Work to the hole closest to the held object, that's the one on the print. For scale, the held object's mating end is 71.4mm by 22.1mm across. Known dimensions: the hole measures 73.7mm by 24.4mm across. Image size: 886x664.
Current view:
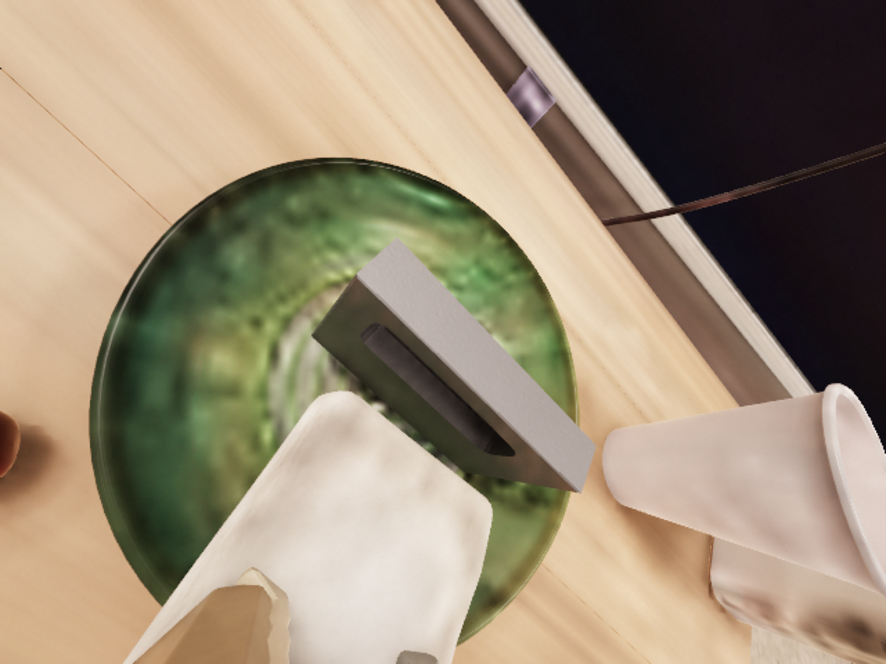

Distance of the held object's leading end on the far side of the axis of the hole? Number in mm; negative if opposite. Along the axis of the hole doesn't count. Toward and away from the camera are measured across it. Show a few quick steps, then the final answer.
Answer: Leading end at (417, 450), hole at (438, 396)
Gap along the axis ≈ 21.8 mm
Pushed straight in, it lands at (451, 397)
Its miss has a component of 6.1 px towards the camera
Scale that way ≈ 1.06 px/mm
Offset = 6.1 / 1.06 = 5.8 mm
=> -5.8
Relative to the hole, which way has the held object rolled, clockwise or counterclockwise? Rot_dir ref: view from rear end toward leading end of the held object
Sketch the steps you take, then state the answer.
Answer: Across its leading end, its midline runs from (337, 387) to (480, 499)
Matched to the hole, that would run from (332, 389) to (489, 501)
So it's rolled about 8° clockwise
=> clockwise
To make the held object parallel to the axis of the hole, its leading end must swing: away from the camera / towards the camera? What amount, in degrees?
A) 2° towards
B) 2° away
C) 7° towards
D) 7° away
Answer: A
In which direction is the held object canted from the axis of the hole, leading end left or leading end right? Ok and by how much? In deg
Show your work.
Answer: Leading end at (417, 450)
30 mm back along its center line: (367, 551)
If it were straight, that would be at (357, 544)
The difference has a component of 12.5 px right
At about 3.69 px/mm, that's 12.5 / 3.69 = 3.4 mm
Its rear end leans asin(3.4 / 30) = 7° that way, so its leading end points left
=> left, 7°
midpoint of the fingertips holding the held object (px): (313, 640)
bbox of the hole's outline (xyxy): [361, 323, 514, 456]
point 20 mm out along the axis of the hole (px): (408, 441)
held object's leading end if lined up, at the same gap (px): (405, 446)
